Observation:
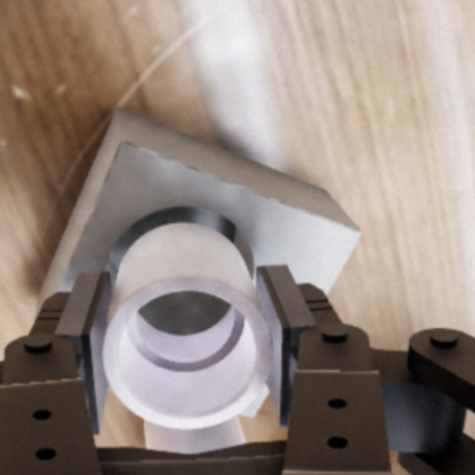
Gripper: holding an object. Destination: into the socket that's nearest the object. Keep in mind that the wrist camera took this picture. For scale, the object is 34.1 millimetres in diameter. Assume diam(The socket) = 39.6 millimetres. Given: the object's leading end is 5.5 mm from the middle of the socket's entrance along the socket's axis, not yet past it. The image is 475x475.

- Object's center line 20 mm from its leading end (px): [184, 313]
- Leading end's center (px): [182, 285]
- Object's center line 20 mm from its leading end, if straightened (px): [193, 327]
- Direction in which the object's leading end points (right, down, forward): [-0.04, -0.11, 0.99]
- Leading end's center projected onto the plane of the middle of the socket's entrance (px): [180, 275]
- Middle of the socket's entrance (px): [180, 275]
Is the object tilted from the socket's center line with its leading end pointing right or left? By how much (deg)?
Right, 3 degrees
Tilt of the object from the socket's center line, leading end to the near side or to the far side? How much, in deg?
Far side, 12 degrees
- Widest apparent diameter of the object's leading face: 131 px
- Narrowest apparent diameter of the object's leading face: 123 px
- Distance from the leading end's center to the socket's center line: 0.2 mm
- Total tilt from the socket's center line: 12 degrees
